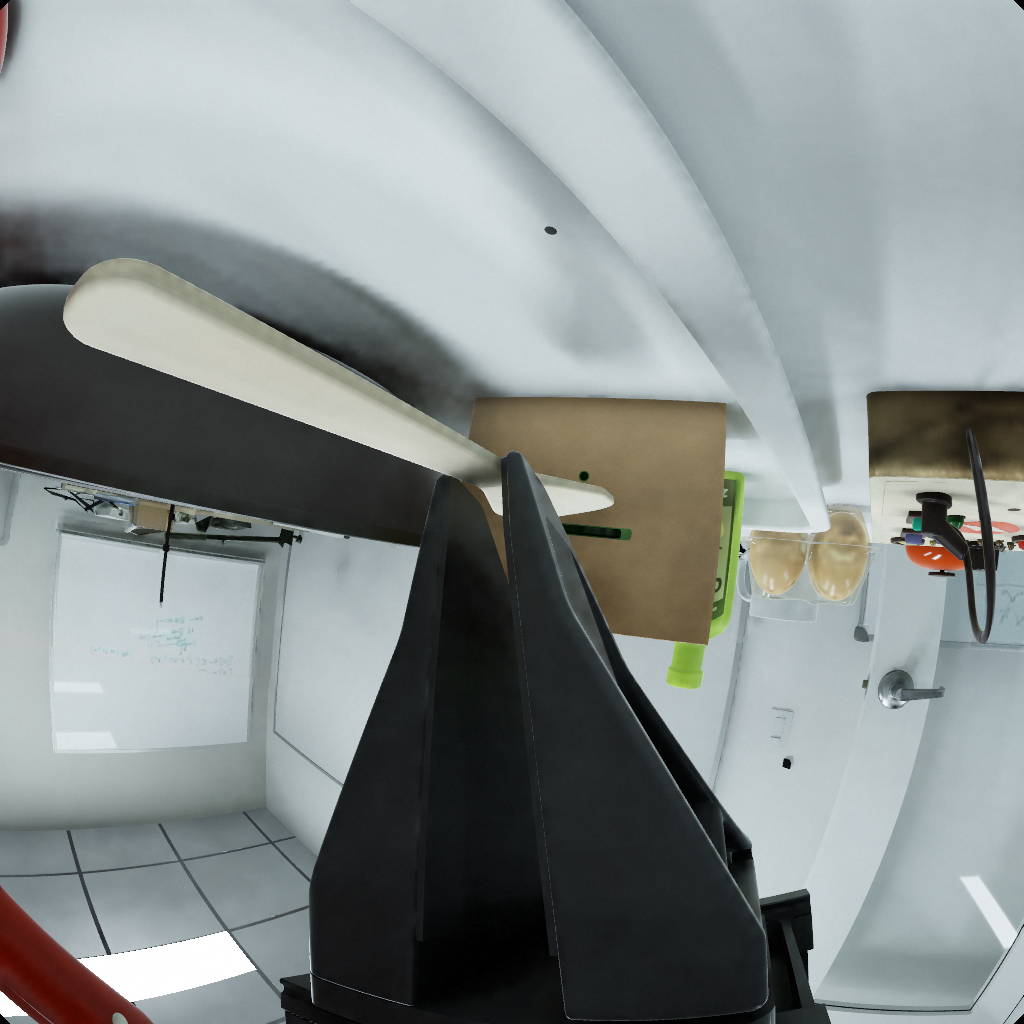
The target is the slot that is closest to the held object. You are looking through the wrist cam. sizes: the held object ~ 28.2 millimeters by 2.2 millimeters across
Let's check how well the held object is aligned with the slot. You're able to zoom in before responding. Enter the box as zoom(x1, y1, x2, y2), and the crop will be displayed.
zoom(400, 260, 790, 650)
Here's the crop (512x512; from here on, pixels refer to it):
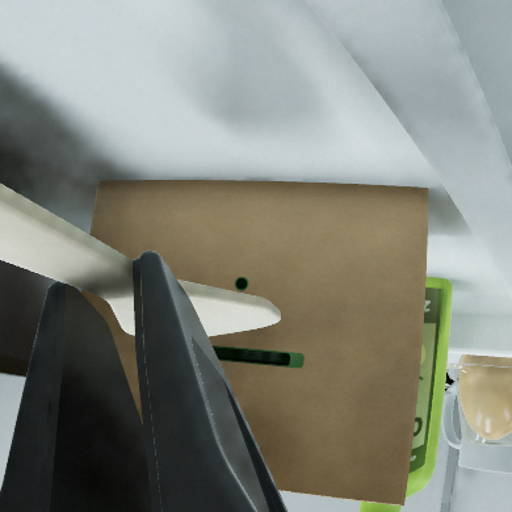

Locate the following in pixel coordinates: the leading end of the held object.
(222, 329)

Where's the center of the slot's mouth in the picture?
(234, 354)

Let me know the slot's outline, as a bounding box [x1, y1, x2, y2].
[179, 343, 290, 365]

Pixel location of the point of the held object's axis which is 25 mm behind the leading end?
(190, 314)

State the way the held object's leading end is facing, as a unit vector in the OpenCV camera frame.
[0.34, 0.11, 0.93]

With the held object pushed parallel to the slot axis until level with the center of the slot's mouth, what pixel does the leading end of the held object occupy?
(246, 343)

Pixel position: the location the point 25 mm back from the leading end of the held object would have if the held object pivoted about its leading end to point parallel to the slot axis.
(189, 310)

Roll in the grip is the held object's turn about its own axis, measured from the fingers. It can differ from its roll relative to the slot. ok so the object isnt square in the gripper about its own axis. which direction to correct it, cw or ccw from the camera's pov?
ccw

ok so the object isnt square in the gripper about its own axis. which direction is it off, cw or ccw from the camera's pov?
cw

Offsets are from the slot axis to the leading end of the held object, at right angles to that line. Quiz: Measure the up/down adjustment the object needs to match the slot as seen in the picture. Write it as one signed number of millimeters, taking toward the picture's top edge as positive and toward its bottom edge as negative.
-2.7 mm

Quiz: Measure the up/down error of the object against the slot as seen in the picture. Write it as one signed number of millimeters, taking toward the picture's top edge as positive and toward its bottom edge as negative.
+2.7 mm

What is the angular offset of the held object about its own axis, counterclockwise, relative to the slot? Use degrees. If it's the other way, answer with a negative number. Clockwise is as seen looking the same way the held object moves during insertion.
+13

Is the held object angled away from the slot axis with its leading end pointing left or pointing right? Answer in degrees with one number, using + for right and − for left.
0

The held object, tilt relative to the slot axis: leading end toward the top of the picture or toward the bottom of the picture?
up

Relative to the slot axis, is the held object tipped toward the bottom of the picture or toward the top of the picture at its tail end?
down
